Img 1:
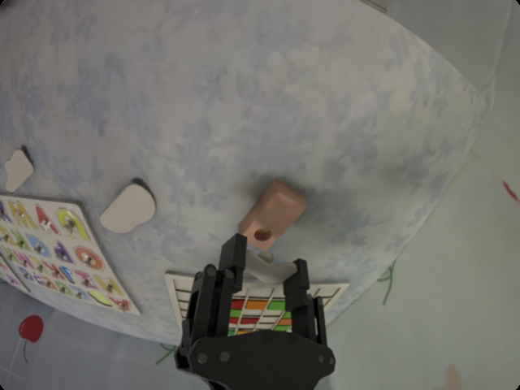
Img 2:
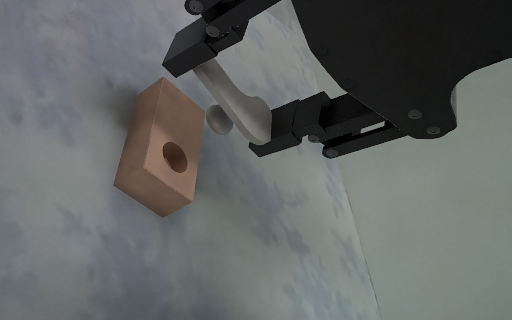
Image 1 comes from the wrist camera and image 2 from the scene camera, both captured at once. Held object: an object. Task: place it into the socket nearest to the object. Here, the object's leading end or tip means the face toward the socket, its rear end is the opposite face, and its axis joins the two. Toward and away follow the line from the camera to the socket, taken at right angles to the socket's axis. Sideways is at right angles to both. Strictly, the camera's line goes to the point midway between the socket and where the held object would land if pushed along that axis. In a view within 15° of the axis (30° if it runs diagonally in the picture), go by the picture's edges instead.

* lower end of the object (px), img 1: [264, 254]
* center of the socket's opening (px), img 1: [263, 234]
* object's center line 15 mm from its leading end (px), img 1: [266, 272]
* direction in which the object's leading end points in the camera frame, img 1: [-0.07, -0.58, 0.81]
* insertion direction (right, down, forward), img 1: [-0.06, -0.58, 0.81]
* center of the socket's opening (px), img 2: [175, 157]
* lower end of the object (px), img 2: [212, 124]
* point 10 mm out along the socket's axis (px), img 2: [192, 146]
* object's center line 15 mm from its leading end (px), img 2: [241, 106]
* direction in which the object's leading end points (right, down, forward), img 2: [-0.77, 0.41, 0.48]
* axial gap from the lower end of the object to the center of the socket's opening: 23 mm
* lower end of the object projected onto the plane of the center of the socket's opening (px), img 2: [171, 148]
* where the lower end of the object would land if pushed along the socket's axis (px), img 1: [262, 231]
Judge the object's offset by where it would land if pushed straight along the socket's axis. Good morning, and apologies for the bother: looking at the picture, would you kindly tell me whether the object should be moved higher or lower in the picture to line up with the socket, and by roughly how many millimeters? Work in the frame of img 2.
Lower, by 4 mm
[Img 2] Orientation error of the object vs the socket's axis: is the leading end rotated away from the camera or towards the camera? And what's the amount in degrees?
towards, 0.3 degrees
